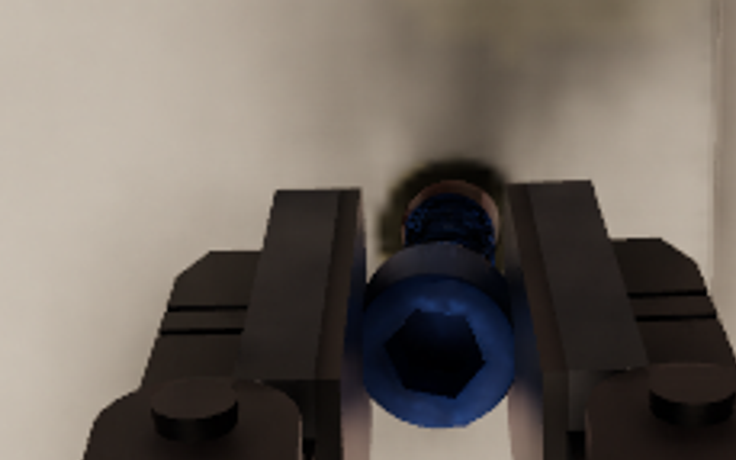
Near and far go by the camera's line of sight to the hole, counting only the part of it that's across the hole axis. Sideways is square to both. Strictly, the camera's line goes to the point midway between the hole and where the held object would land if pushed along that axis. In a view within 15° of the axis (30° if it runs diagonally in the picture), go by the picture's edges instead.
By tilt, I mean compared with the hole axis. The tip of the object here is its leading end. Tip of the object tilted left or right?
Right
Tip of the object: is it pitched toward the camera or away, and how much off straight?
Away, 6°
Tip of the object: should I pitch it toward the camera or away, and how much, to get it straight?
Toward, 6°
